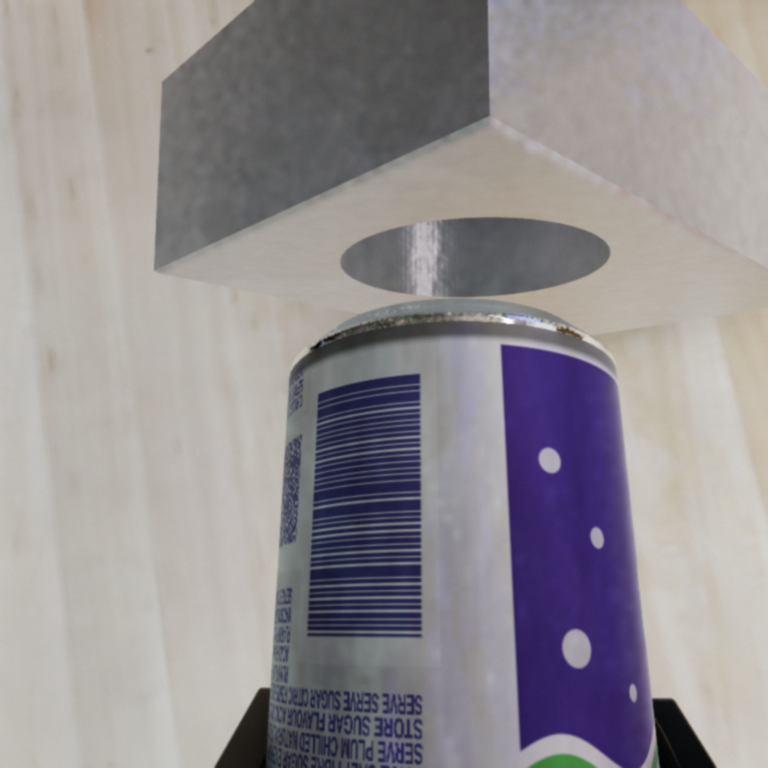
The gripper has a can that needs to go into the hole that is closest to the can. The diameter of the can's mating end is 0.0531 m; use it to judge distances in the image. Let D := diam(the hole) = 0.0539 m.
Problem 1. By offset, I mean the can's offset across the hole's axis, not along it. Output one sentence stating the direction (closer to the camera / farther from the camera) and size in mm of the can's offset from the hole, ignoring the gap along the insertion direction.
The can is 23 mm closer to the camera.
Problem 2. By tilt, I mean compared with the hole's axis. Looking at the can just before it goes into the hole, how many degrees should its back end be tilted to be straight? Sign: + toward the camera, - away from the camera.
-12°
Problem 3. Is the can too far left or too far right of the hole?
left
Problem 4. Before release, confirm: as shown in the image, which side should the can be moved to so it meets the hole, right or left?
Right
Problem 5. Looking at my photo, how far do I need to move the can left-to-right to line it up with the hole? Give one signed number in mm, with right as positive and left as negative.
+4 mm
